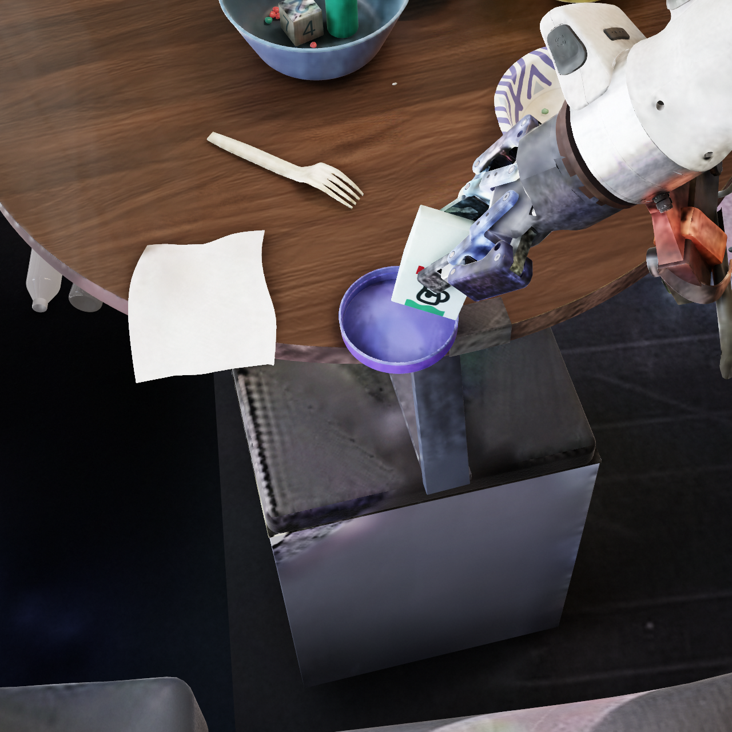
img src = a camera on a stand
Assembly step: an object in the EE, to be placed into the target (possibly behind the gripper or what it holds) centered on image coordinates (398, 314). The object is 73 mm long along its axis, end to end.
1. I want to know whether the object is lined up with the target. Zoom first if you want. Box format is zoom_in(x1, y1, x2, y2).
zoom_in(310, 130, 610, 430)
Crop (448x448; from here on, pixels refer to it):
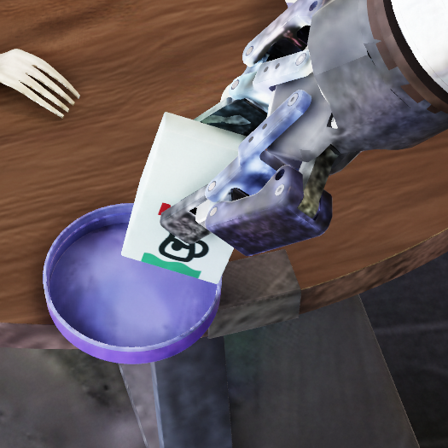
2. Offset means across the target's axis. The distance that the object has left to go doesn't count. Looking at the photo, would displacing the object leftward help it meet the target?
Yes
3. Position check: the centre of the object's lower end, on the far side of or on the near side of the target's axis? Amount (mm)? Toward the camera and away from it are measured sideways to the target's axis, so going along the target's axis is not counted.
Near side, 0.6 mm
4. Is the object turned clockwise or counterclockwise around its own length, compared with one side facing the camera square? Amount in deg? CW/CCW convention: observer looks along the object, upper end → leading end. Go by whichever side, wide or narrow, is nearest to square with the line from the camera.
Counterclockwise, 6°
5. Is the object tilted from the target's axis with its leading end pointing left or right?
Left
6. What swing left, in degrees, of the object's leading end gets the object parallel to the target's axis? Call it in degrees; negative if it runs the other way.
-13
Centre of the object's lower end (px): (178, 231)
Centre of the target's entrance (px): (132, 275)
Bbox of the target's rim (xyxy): [45, 206, 218, 346]
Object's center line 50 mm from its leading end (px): (202, 171)
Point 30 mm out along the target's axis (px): (131, 241)
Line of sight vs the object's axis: 39°
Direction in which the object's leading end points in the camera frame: [-0.19, 0.53, 0.83]
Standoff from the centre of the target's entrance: 39.0 mm
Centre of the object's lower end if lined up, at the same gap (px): (131, 230)
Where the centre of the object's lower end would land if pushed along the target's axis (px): (177, 276)
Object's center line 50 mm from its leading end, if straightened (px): (179, 170)
